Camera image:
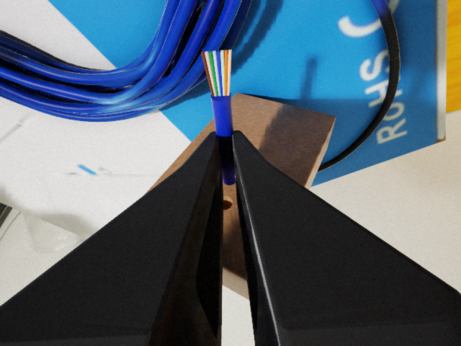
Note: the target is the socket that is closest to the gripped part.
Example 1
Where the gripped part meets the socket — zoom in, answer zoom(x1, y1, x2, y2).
zoom(150, 110, 270, 230)
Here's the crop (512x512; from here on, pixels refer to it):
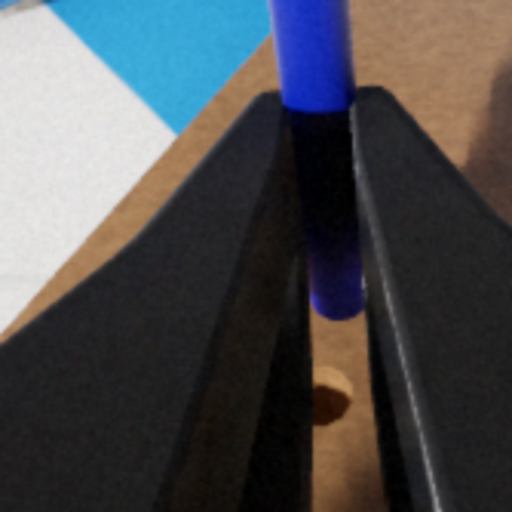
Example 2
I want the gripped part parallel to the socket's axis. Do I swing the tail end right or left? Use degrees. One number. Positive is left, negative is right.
1
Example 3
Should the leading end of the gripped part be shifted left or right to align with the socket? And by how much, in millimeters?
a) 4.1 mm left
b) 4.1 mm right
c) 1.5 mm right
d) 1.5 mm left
a
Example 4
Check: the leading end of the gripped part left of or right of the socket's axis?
Right
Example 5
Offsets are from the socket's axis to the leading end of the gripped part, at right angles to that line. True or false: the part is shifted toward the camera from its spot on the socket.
False
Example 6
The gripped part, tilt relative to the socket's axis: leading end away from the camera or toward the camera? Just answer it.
Away
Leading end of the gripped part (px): (340,296)
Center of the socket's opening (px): (316,395)
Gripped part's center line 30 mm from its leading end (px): (316,67)
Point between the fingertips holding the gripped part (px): (326,147)
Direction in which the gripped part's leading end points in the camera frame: [0.06, 0.61, 0.79]
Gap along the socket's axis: 14.4 mm
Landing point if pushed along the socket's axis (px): (351,378)
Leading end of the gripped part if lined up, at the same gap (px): (301,314)
